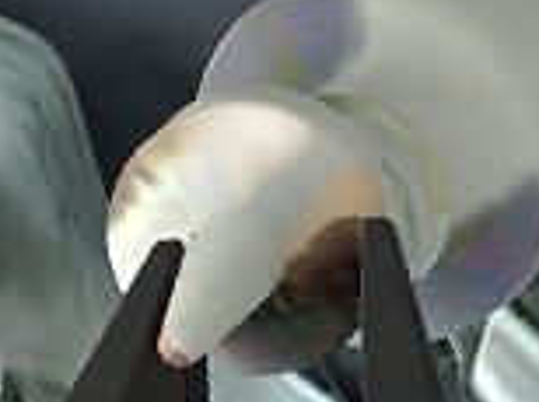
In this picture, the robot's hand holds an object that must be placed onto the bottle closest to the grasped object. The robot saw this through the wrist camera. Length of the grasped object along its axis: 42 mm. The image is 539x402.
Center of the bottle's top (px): [319, 229]
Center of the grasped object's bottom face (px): [265, 211]
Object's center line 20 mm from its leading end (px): [229, 268]
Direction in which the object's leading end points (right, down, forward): [0.17, -0.21, 0.96]
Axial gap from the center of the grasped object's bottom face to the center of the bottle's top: 5.8 mm
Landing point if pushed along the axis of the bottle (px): [278, 196]
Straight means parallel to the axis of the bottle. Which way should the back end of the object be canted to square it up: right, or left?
It should be canted left.
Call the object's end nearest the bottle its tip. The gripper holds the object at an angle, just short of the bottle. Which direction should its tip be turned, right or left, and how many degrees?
Right, 7 degrees
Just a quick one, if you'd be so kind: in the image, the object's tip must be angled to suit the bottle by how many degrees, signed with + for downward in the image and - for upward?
-2°
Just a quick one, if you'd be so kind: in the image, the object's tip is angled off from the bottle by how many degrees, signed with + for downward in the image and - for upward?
+2°
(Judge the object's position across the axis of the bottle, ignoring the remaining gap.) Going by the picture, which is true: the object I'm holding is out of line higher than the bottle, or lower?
higher
